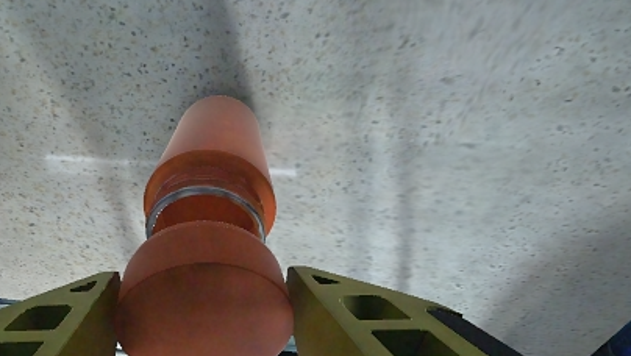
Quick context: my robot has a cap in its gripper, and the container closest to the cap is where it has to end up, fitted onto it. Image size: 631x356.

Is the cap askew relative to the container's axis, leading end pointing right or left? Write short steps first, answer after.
Leading end at [202, 282]
10 mm back along its center line: [203, 307]
If it were straight, that would be at [199, 307]
The difference has a component of 4.0 px right
At about 3.31 px/mm, that's 4.0 / 3.31 = 1.2 mm
Its tail end leans asin(1.2 / 10) = 7° that way, so its leading end points left
So: left

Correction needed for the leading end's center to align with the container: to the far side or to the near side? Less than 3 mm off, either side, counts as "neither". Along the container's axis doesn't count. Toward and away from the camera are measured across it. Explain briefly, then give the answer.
Leading end at [202, 282], container at [204, 240]
Gap along the axis ≈ 9.2 mm
Pushed straight on, it lands at [204, 262]
Its miss has a component of 22.1 px to the far side
Scale that way ≈ 2.16 px/mm
Offset = 22.1 / 2.16 = 10.2 mm
So: near side

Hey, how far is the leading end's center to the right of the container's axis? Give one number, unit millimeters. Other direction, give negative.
1.2

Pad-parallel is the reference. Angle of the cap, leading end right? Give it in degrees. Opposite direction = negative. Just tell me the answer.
-1

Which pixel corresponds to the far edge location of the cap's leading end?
[196, 331]

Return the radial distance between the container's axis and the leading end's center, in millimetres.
10.3
